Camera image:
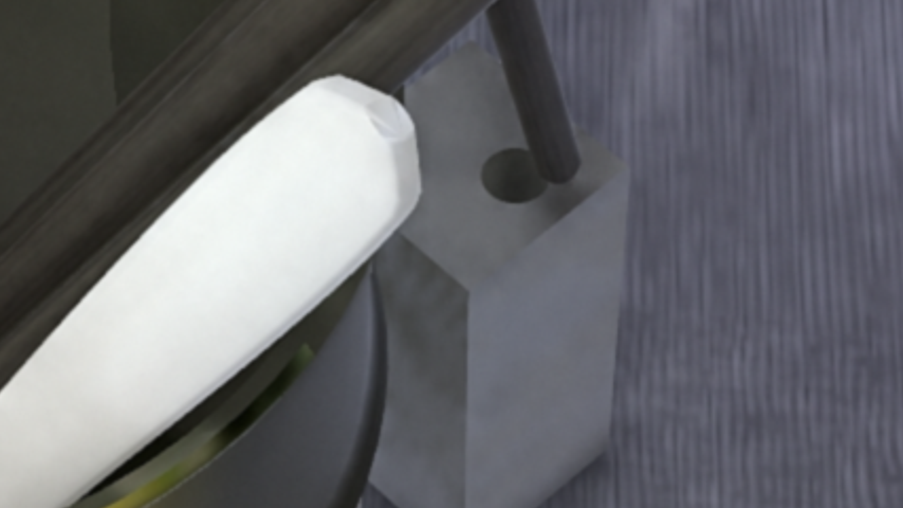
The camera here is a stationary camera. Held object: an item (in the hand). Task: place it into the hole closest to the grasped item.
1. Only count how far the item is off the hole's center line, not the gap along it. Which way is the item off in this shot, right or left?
It's off to the right.
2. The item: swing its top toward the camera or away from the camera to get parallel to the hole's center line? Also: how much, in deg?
1° away
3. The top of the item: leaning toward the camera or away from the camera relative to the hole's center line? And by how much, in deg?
1° toward
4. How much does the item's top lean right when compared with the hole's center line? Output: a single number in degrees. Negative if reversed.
-12
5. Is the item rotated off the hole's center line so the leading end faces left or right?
Right
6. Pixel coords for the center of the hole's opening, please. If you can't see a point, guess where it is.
(515, 175)
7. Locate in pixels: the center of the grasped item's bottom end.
(560, 171)
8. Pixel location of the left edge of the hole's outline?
(480, 174)
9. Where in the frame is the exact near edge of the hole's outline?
(514, 203)
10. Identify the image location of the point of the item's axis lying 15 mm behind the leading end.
(531, 74)
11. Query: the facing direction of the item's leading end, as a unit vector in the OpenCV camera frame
[0.23, 0.56, 0.79]
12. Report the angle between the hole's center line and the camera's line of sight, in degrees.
37
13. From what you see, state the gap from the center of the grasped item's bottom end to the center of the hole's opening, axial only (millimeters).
1.0
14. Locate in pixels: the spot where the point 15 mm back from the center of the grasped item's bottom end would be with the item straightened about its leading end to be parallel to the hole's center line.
(565, 70)
